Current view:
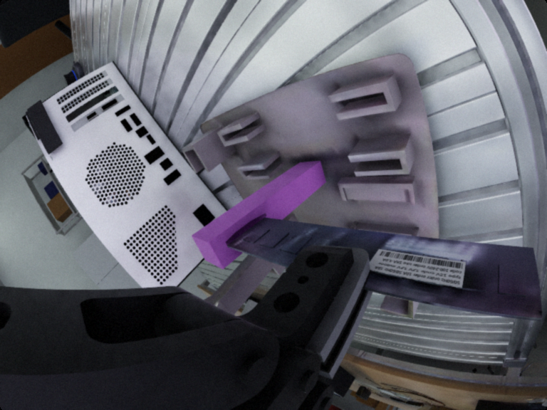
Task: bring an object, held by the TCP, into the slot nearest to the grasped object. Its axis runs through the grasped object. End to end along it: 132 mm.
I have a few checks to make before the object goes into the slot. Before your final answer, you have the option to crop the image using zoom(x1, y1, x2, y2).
zoom(190, 70, 470, 350)
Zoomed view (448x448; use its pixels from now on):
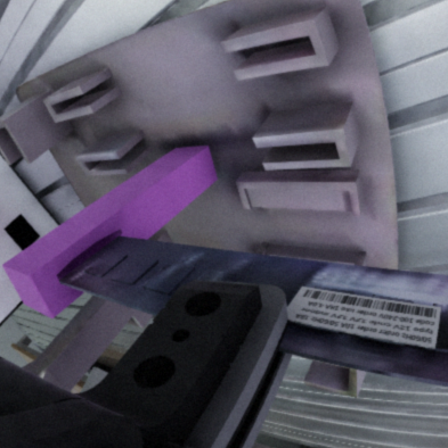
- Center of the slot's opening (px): [91, 253]
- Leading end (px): [90, 258]
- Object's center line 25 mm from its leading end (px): [141, 270]
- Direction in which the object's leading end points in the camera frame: [-0.69, -0.06, 0.72]

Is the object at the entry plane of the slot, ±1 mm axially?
Yes
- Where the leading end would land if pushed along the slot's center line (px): [90, 258]

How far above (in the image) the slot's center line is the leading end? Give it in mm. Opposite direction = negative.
-1.7

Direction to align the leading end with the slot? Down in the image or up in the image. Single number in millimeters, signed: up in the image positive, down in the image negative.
1.7
